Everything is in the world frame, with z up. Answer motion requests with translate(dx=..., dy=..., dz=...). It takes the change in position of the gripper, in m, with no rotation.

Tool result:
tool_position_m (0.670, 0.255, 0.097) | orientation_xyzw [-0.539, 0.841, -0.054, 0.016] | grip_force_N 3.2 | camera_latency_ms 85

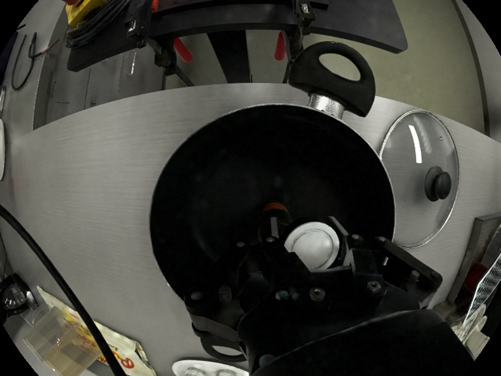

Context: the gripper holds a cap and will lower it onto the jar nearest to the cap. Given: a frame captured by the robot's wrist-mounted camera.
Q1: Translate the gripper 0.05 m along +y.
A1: translate(dx=0.000, dy=0.050, dz=0.000)
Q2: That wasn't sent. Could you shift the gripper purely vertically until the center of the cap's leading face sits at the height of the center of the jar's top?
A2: translate(dx=0.000, dy=0.000, dz=-0.036)
